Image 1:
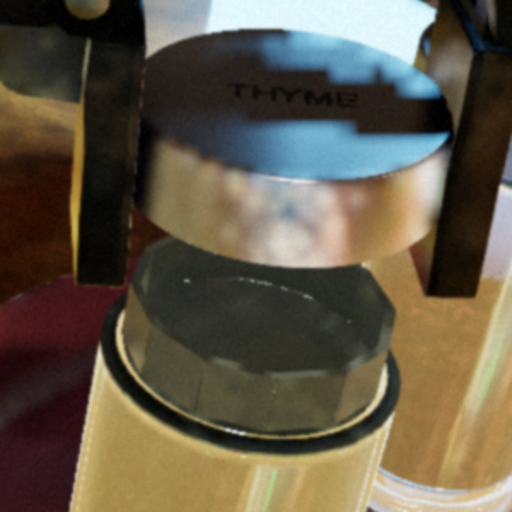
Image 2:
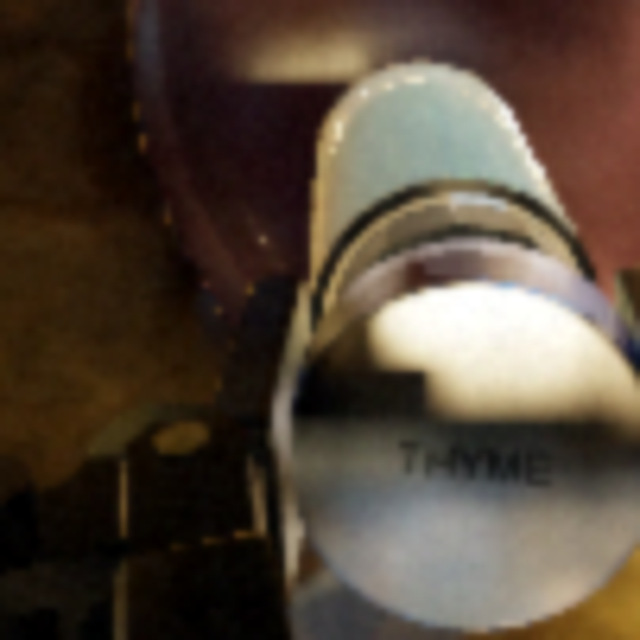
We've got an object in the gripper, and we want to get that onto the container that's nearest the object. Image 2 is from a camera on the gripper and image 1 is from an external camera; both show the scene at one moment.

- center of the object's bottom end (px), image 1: [282, 181]
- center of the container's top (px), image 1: [264, 296]
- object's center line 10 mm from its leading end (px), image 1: [290, 115]
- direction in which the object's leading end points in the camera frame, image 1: [-0.08, 0.85, 0.53]
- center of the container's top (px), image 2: [462, 352]
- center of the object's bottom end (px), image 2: [471, 407]
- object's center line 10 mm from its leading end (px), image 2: [473, 450]
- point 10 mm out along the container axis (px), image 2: [471, 388]
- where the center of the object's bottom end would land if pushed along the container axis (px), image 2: [456, 342]
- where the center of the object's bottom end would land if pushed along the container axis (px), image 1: [257, 289]
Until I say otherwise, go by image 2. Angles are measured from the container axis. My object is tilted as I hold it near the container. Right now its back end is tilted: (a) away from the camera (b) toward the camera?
b
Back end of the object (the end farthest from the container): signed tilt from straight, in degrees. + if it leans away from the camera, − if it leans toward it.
-2°
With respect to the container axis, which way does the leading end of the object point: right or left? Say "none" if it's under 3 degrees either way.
right
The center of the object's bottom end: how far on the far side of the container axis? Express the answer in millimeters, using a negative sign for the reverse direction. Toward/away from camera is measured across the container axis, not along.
-2
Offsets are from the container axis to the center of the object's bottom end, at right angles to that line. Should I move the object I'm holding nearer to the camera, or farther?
I should move it farther.
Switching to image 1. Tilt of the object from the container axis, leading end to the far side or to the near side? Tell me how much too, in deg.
0 degrees
